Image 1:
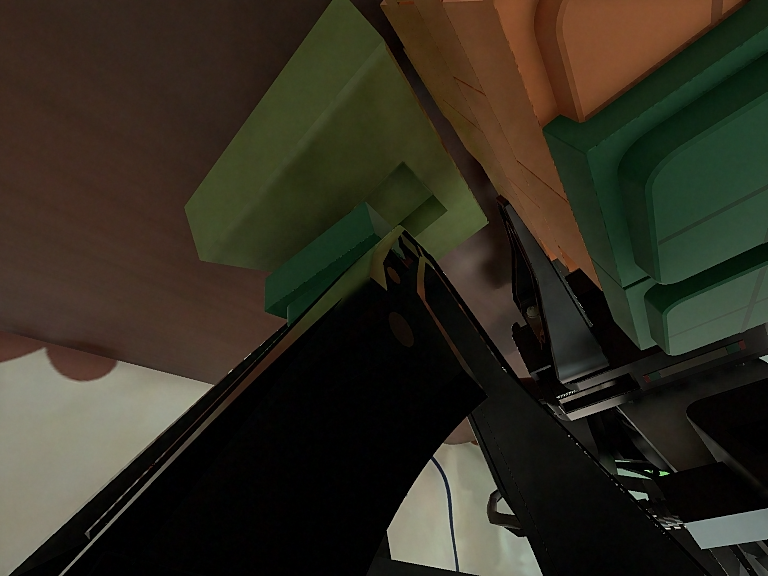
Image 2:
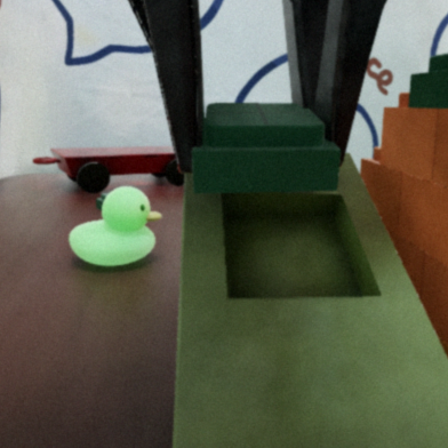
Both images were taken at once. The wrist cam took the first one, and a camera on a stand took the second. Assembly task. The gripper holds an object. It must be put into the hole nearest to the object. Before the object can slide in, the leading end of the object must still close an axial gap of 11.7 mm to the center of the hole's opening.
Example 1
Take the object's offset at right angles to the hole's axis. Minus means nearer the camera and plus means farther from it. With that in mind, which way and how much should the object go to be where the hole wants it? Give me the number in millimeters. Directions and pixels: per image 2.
-9.5 mm
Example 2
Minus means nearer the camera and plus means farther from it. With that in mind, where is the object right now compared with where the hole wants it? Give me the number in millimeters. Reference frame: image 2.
+9.5 mm
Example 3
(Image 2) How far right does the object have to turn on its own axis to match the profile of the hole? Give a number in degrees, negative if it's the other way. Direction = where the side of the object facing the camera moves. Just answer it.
2.4
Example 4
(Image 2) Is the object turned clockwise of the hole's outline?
Yes.
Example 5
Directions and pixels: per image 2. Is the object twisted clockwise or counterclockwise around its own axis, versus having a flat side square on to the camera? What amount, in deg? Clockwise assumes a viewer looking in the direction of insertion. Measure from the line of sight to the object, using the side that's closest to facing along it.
Counterclockwise, 5.9°
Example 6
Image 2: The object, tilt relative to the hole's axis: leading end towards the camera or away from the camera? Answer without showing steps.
Towards
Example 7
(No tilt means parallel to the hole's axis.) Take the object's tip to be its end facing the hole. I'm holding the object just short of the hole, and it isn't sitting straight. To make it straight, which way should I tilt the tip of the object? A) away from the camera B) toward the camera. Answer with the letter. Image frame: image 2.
A
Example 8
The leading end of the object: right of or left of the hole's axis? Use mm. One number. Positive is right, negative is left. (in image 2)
-12.0
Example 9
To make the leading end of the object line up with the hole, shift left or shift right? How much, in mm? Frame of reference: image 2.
Right, 12.0 mm
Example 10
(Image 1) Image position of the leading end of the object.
(355, 272)
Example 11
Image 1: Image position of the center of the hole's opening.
(383, 230)
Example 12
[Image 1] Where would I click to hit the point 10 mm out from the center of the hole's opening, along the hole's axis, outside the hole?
(399, 256)
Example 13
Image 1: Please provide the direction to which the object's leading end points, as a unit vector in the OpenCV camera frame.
[-0.22, -0.79, 0.57]
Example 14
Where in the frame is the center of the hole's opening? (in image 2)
(293, 238)
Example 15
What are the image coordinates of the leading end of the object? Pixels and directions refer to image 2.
(260, 168)
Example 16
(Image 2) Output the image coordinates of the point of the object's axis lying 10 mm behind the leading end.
(260, 129)
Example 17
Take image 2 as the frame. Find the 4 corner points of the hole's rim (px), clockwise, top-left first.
(221, 190), (341, 194), (382, 296), (227, 298)
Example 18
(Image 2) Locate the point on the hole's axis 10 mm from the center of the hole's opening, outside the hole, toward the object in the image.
(302, 208)
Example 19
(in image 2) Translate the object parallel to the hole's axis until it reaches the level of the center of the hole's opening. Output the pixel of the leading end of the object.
(253, 203)
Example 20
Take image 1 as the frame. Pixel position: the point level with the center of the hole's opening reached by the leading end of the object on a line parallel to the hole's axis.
(337, 238)
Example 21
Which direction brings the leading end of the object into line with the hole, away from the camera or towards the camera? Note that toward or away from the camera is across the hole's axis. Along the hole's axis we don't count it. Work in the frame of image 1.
Away
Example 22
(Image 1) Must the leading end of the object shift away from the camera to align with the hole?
Yes
